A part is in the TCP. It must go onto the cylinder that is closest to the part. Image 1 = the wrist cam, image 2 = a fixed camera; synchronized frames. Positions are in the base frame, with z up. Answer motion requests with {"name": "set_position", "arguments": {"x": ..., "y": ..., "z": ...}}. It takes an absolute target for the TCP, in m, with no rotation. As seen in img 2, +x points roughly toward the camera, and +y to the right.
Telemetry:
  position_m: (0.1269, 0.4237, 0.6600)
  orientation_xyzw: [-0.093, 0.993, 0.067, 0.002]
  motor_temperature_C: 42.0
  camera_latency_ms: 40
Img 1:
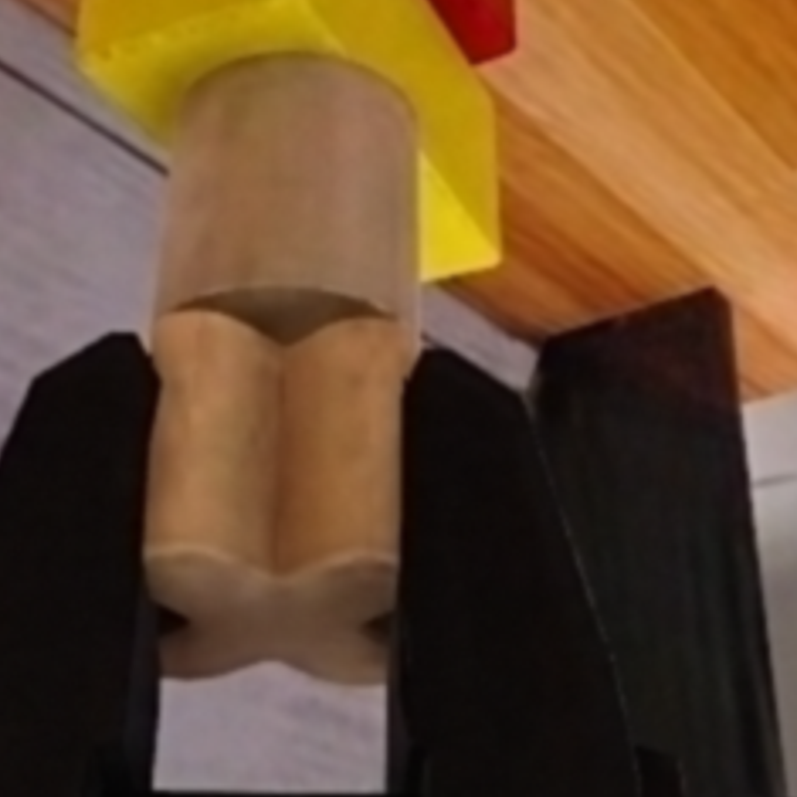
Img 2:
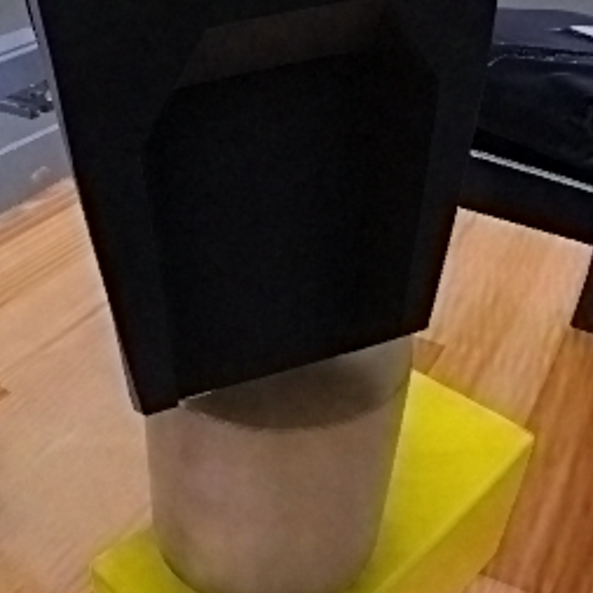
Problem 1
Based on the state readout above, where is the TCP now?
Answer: (0.1269, 0.4237, 0.6600)

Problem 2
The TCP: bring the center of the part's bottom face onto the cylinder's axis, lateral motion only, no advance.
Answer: {"name": "set_position", "arguments": {"x": 0.1263, "y": 0.4267, "z": 0.6600}}
